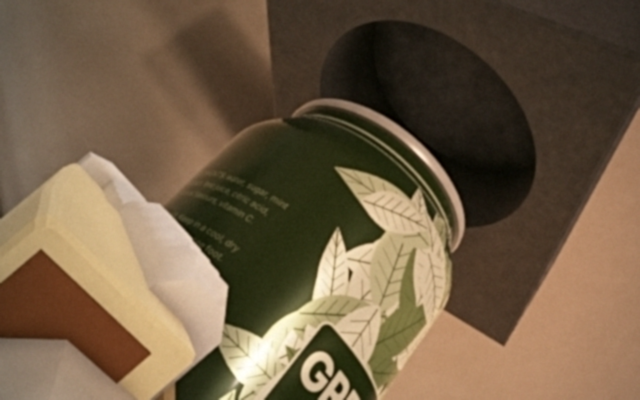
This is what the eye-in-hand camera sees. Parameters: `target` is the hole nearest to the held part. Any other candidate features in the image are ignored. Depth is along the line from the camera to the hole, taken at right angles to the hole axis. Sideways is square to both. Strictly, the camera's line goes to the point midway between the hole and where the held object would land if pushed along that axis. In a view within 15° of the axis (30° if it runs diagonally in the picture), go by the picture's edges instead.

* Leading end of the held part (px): (373, 181)
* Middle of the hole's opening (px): (417, 133)
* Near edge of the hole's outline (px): (484, 60)
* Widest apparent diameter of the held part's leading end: 209 px
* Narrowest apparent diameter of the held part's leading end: 107 px
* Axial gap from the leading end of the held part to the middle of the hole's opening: 23 mm
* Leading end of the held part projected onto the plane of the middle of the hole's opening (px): (417, 133)
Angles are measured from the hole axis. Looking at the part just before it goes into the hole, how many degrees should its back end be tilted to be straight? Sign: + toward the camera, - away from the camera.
+5°
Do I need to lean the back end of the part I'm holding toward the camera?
Yes.
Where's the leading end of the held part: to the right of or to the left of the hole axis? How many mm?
0 mm
